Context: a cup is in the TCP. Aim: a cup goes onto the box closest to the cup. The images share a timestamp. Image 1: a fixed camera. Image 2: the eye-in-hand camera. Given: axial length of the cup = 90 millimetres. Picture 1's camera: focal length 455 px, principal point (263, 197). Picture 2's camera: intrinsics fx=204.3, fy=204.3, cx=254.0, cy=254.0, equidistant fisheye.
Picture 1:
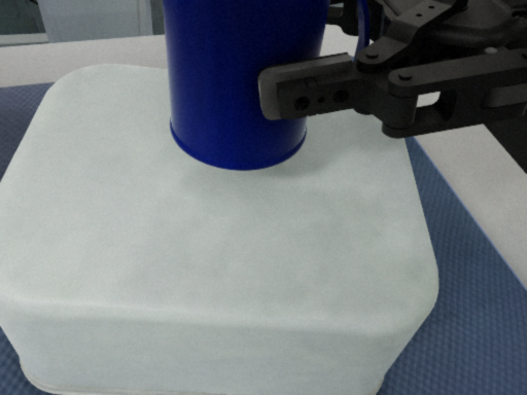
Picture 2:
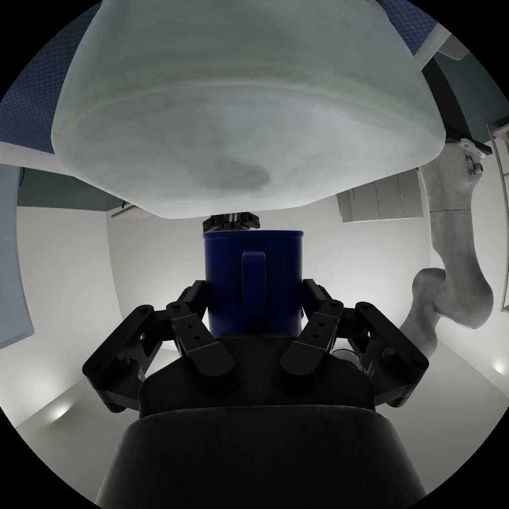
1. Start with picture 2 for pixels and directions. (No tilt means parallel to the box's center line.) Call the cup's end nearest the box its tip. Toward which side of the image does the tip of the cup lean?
Right

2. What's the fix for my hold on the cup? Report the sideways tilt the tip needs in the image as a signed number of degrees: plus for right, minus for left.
-5.4°

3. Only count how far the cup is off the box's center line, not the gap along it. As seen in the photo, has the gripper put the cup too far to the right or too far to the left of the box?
It has put it too far to the left.

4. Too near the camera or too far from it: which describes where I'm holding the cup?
Too near the camera.

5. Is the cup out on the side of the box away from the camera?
No
